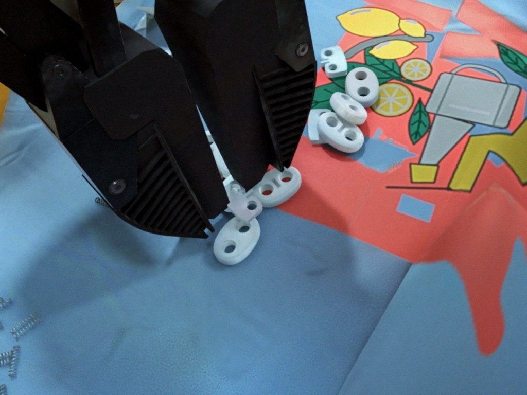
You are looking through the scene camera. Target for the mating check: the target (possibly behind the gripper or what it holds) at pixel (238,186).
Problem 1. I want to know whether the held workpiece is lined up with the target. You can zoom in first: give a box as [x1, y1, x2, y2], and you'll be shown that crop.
[140, 120, 290, 270]
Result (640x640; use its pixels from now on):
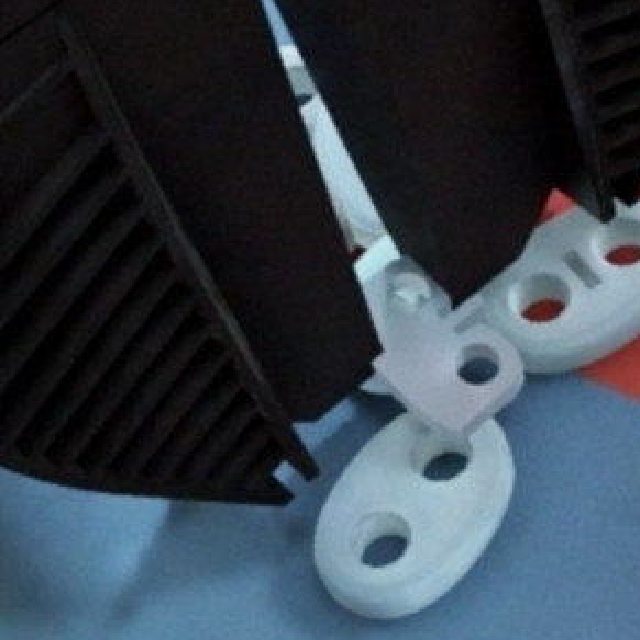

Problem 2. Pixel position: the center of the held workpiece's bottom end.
(435, 349)

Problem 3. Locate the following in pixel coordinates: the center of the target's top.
(419, 283)

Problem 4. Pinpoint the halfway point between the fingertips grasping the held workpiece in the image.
(391, 304)

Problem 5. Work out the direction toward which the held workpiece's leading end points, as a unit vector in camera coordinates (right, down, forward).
[0.03, 0.43, 0.90]

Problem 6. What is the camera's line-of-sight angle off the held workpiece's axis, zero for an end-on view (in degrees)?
25°

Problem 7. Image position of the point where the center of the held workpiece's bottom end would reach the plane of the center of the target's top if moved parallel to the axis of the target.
(440, 363)

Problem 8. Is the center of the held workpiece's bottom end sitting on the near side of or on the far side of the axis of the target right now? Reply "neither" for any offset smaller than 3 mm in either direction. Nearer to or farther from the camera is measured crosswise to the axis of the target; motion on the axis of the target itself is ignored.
Near side

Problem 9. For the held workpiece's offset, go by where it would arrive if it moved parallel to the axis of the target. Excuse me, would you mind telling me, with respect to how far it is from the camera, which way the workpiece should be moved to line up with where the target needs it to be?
Farther from the camera

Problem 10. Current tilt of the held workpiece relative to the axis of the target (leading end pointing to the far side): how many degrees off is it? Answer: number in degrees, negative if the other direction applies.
7
